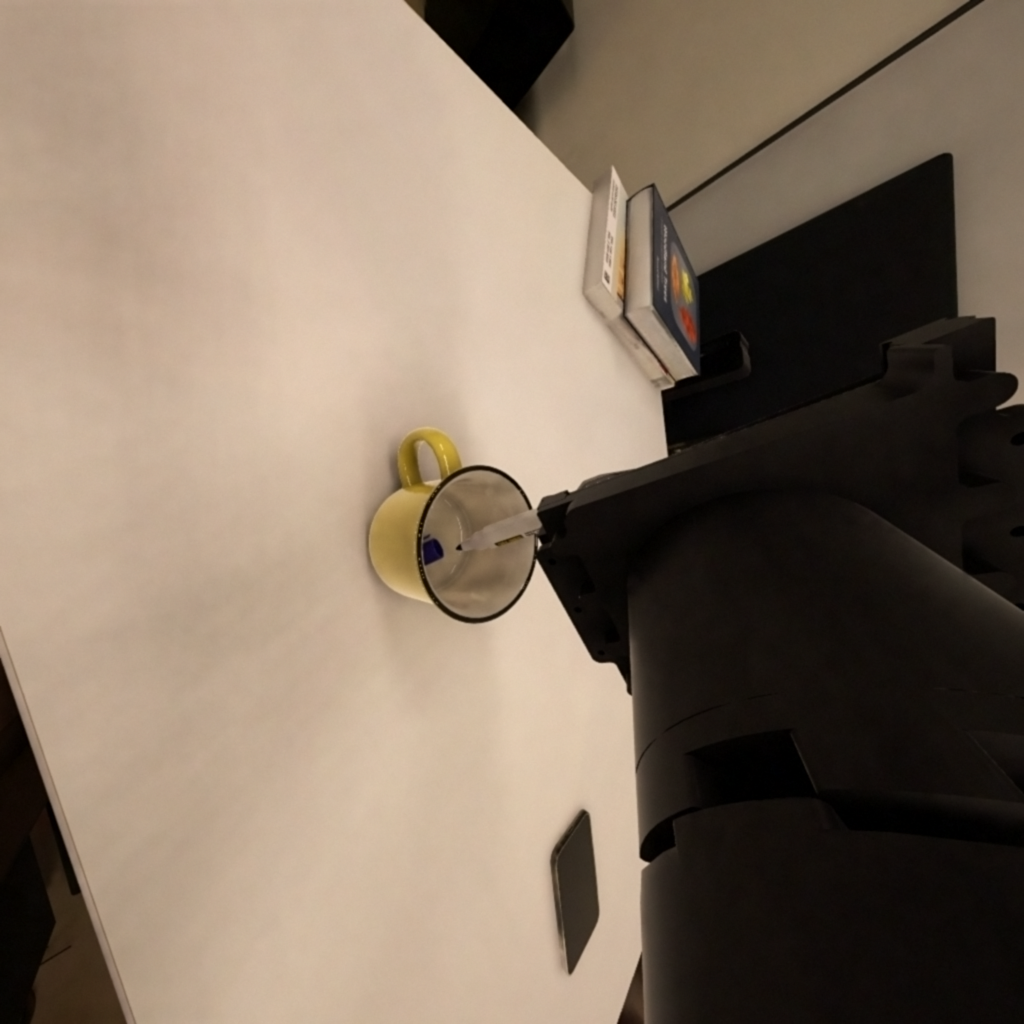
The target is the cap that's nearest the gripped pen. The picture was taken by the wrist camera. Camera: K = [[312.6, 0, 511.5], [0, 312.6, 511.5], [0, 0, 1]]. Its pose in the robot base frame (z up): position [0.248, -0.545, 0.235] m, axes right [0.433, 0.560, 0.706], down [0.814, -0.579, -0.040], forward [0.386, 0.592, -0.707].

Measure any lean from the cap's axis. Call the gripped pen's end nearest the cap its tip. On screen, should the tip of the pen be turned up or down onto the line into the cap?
down
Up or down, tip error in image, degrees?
Up 5°
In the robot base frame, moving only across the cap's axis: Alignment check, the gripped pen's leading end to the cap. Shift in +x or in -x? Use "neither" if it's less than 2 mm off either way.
-x
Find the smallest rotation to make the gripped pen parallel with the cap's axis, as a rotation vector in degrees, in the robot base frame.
[-20, 3, -3]
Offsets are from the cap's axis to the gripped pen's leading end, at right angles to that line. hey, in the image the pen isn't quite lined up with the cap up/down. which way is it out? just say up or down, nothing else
down
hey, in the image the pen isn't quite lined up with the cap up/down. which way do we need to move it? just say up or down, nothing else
up
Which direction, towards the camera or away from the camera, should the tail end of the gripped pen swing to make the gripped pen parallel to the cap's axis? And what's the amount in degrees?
Away, 20°
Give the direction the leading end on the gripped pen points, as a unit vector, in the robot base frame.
[0.06, -0.40, -0.91]
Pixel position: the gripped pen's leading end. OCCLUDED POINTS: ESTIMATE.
(456, 548)
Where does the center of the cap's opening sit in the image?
(438, 547)
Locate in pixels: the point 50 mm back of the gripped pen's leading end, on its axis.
(516, 527)
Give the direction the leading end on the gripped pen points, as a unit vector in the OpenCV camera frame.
[-0.84, 0.32, 0.43]
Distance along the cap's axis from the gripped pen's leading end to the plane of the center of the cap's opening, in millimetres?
11.5 mm
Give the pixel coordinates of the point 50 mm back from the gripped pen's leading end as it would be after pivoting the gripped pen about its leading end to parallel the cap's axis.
(520, 518)
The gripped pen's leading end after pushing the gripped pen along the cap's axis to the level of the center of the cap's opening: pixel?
(441, 555)
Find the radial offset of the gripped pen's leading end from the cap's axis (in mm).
6.1 mm
